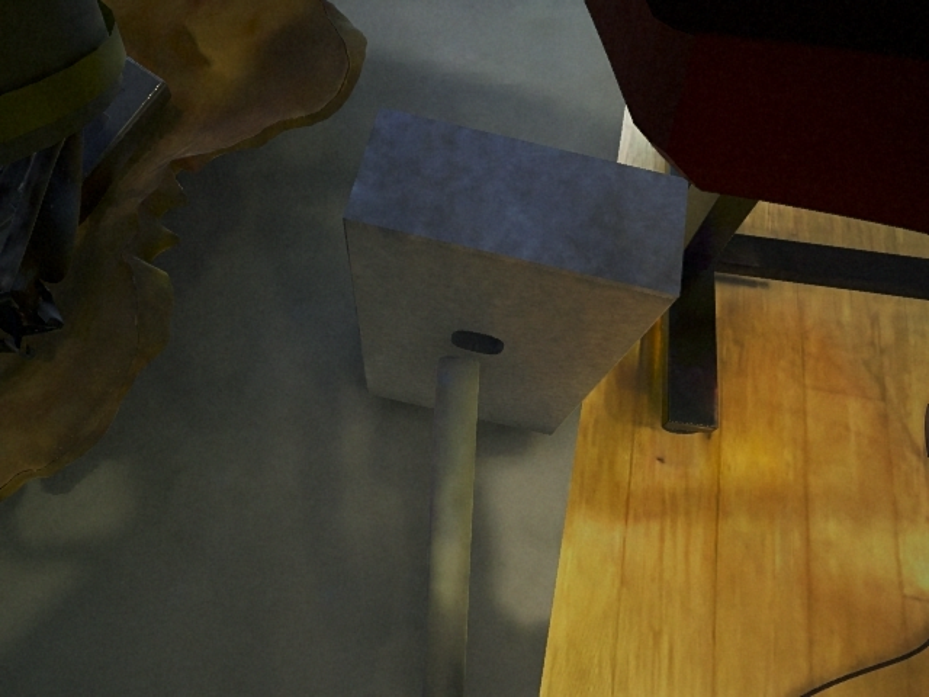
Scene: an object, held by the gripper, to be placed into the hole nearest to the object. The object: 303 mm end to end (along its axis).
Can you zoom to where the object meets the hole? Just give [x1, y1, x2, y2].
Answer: [340, 300, 550, 510]
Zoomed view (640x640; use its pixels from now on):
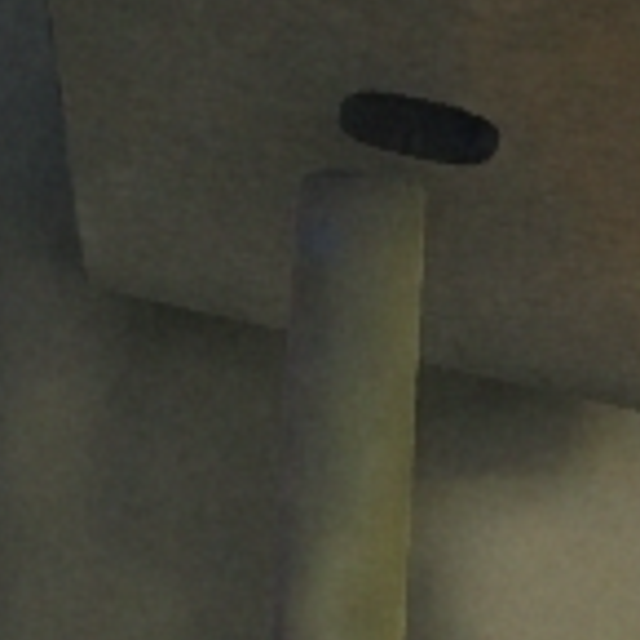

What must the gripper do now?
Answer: Swing the object's tail end 9.6° left and 10.9° closer to the camera, pivoting on its leading end. Shift the object 3.8 mm right. Then guide it straight in.
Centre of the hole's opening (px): (418, 129)
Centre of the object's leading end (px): (360, 178)
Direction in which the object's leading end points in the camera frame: [0.05, -0.98, 0.20]
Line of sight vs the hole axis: 66.5°
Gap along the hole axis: 5.3 mm
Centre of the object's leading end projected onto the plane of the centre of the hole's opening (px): (373, 120)
